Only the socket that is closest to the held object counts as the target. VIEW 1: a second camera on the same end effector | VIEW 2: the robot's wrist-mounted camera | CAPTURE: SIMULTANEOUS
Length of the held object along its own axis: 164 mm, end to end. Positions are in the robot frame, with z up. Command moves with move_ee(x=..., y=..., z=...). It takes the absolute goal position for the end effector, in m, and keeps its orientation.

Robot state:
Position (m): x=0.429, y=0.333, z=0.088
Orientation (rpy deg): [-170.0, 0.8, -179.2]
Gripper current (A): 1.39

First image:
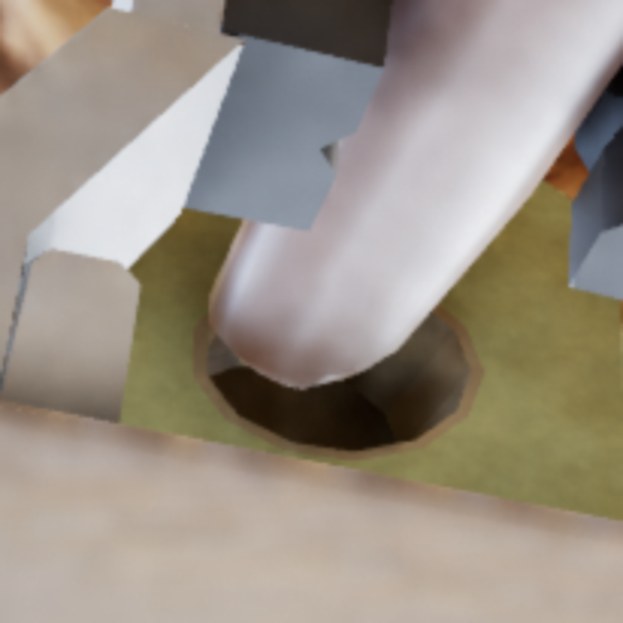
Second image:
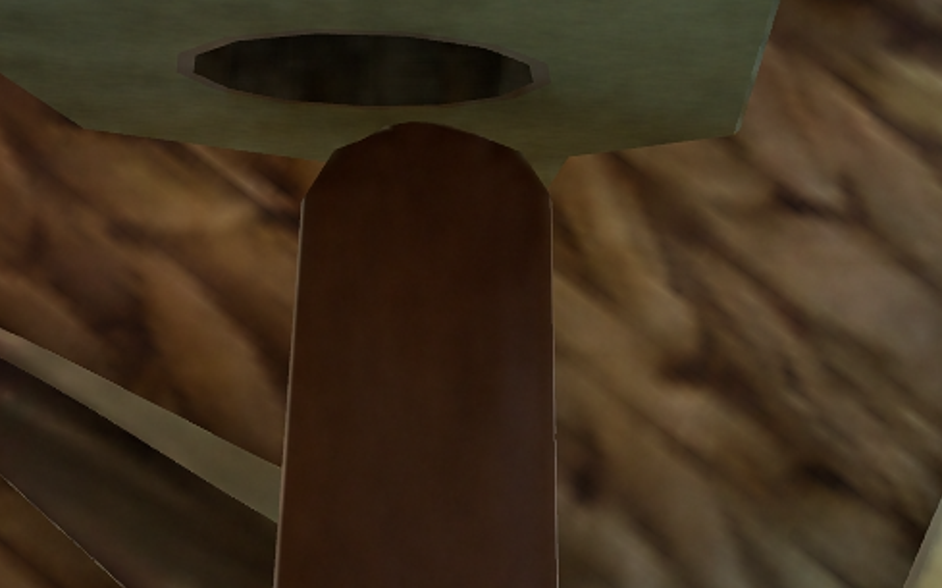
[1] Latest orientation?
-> [-170.0, 0.8, -179.2]

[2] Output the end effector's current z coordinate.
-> 0.088 m
